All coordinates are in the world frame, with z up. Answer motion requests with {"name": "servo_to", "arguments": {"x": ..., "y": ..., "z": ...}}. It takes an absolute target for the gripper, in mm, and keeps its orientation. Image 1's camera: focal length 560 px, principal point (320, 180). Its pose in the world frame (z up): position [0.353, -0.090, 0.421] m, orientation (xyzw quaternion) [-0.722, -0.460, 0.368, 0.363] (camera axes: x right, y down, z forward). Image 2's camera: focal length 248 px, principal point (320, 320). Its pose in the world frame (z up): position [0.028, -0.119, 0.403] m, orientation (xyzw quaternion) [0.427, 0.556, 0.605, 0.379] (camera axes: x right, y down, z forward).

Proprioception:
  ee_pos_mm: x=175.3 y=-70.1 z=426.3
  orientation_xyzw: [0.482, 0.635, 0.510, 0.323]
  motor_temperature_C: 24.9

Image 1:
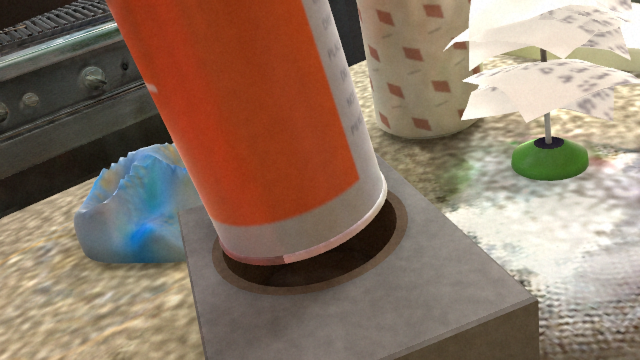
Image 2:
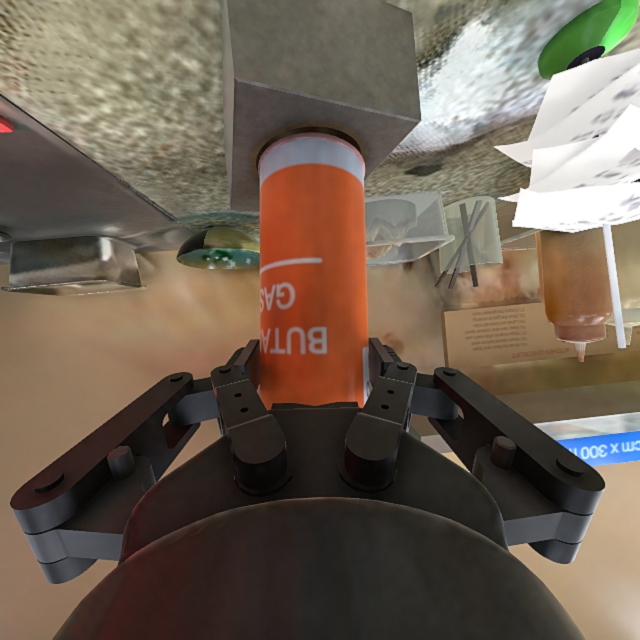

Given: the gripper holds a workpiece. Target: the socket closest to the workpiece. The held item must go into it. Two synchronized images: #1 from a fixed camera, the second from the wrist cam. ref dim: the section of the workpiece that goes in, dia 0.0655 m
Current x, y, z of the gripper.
x=175.3 y=-70.1 z=426.3

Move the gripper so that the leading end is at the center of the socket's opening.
{"name": "servo_to", "arguments": {"x": 178.3, "y": -70.2, "z": 419.8}}
